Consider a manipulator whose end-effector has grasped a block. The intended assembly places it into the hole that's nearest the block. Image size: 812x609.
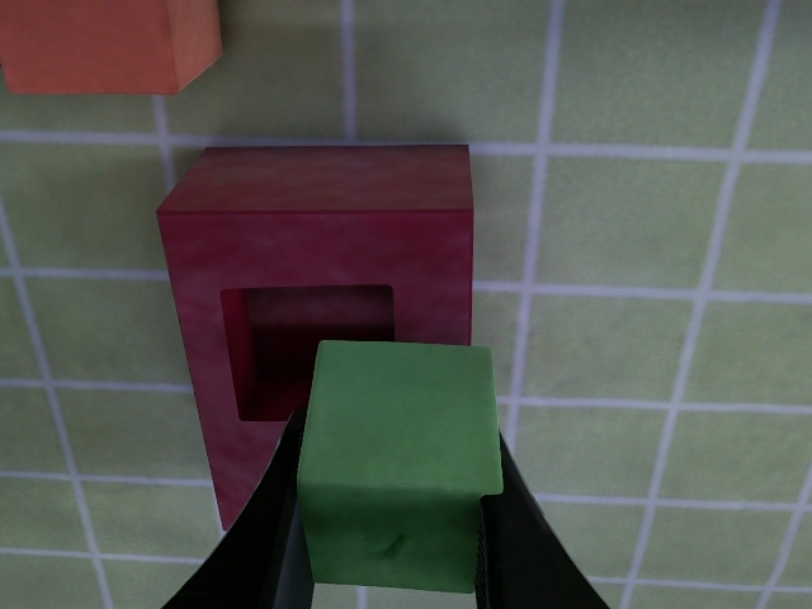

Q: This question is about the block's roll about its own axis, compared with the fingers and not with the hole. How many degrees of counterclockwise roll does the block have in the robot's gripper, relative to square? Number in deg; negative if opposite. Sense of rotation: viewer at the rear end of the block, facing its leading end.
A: -7

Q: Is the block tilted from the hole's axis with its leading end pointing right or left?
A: Left

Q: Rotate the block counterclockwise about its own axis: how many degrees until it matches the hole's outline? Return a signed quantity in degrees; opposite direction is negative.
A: 6

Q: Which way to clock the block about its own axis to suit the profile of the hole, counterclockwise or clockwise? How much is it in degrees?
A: Counterclockwise, 6 degrees

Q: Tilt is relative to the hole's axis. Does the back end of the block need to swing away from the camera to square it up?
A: No

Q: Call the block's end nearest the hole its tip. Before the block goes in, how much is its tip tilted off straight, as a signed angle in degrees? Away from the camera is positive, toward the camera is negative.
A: -8°

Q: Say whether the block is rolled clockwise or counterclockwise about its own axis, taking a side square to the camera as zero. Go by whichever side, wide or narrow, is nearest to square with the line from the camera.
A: Clockwise

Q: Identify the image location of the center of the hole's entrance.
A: [311, 357]

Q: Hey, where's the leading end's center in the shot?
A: [399, 401]

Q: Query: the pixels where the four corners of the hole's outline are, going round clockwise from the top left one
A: [215, 285], [392, 284], [398, 422], [239, 421]

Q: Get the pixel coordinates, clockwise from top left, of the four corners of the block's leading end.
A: [317, 335], [493, 347], [470, 459], [316, 449]

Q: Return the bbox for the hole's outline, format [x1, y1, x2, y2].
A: [215, 284, 398, 422]

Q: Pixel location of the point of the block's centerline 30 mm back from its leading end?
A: [395, 520]

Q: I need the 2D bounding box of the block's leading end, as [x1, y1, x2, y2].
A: [316, 335, 493, 459]

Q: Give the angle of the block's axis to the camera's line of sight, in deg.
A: 46 degrees

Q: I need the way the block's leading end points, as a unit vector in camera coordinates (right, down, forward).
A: [0.02, -0.63, 0.78]

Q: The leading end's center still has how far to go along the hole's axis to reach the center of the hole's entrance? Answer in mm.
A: 13.4 mm

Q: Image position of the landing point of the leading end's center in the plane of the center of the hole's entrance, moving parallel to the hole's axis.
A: [402, 365]

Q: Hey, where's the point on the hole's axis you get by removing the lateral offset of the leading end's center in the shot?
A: [302, 392]
